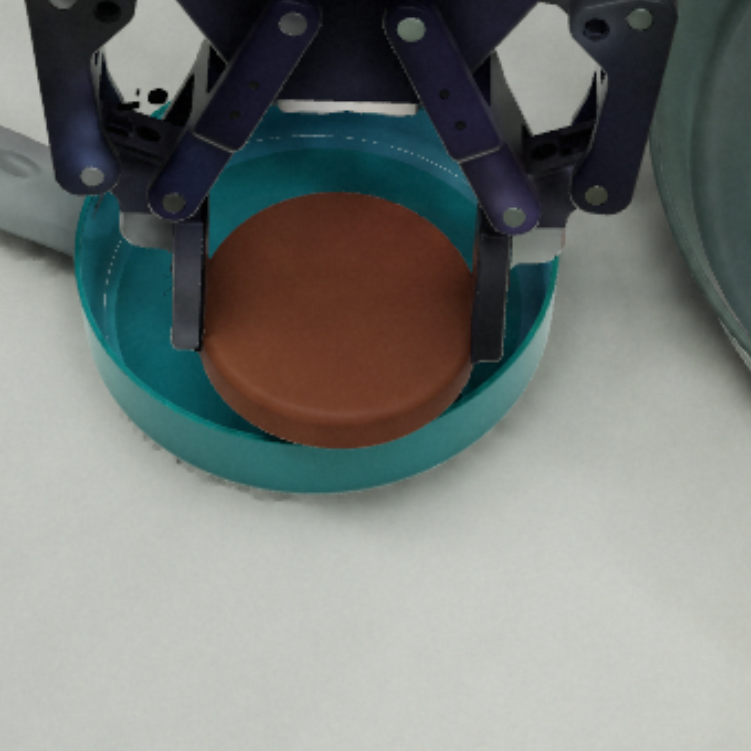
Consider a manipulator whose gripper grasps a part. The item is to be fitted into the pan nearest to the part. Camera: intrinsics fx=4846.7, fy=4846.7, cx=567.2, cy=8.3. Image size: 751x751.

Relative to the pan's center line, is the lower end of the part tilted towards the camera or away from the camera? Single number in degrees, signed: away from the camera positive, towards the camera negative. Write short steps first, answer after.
If it were straight, the part would be seen about 36° from end-on
It's seen about 36° from end-on
Its upper end leans 36 - 36 = 0°
=> 0
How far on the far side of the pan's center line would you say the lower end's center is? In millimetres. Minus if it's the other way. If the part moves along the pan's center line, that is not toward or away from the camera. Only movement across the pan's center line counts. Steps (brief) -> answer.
Lower end at [339, 336], pan at [316, 245]
Gap along the axis ≈ 8.1 mm
Pushed straight in, it lands at [339, 356]
Its miss has a component of 111.5 px towards the camera
Scale that way ≈ 3.47 px/mm
Offset = 111.5 / 3.47 = 32.1 mm
=> -32.1
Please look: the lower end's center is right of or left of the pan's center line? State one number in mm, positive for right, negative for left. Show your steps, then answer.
Lower end at [339, 336], pan at [316, 245]
Gap along the axis ≈ 8.1 mm
Pushed straight in, it lands at [339, 356]
Its miss has a component of 20.3 px right
Scale that way ≈ 4.31 px/mm
Offset = 20.3 / 4.31 = 4.7 mm
=> 4.7
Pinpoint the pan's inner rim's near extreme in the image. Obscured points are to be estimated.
[321, 441]
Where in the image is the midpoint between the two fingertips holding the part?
[336, 349]
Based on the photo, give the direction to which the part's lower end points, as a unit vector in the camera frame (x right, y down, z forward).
[-0.05, 0.64, 0.77]
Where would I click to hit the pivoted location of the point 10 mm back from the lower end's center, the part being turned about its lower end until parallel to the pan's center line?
[338, 310]
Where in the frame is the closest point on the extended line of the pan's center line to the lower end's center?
[316, 225]
